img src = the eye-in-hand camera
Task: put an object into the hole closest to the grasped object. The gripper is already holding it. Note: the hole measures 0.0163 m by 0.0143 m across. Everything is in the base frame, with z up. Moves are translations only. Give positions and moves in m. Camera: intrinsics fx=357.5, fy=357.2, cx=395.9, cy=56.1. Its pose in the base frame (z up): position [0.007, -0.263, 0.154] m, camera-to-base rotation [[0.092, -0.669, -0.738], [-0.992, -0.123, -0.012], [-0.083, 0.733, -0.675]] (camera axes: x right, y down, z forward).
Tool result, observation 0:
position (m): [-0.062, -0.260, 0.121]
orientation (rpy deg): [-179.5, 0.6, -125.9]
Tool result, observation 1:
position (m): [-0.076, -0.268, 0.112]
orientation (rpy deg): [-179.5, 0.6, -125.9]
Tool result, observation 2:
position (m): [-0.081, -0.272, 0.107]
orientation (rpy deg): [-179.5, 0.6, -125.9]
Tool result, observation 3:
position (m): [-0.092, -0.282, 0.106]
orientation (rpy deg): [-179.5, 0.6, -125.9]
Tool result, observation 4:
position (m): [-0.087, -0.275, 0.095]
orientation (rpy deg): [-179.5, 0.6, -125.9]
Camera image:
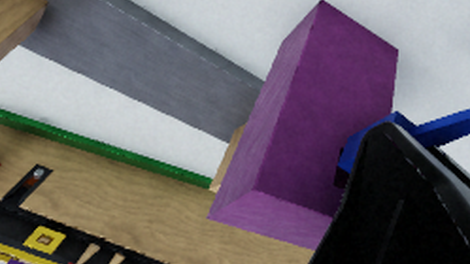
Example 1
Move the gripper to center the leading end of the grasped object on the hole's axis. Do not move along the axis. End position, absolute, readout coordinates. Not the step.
[-0.088, -0.277, 0.098]
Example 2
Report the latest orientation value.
[-179.5, 0.6, -125.9]
